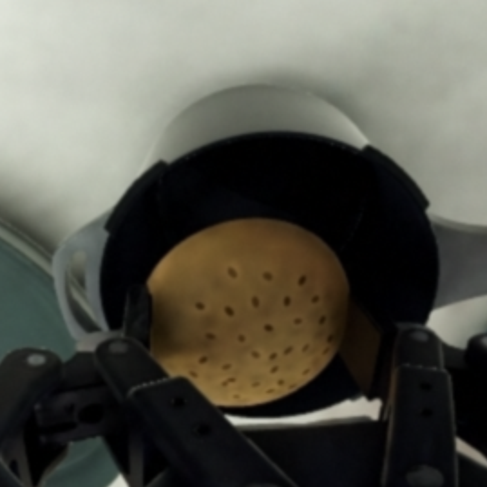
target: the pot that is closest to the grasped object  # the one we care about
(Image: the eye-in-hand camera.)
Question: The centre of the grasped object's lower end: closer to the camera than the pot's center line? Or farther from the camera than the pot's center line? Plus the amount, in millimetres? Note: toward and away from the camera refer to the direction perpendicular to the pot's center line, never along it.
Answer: farther, 0.7 mm

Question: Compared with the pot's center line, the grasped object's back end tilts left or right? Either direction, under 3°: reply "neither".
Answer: right

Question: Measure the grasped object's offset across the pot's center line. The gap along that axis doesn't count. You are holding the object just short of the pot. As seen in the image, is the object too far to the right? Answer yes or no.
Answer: No

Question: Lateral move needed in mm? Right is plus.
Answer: 9.1 mm
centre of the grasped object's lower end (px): [244, 311]
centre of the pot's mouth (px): [271, 300]
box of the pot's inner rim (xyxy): [104, 136, 434, 414]
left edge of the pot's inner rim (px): [106, 309]
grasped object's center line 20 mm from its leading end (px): [251, 351]
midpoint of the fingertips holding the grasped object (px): [242, 304]
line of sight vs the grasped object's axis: 38°
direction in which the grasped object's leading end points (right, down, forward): [0.03, -0.42, 0.91]
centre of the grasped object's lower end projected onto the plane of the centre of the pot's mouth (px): [244, 303]
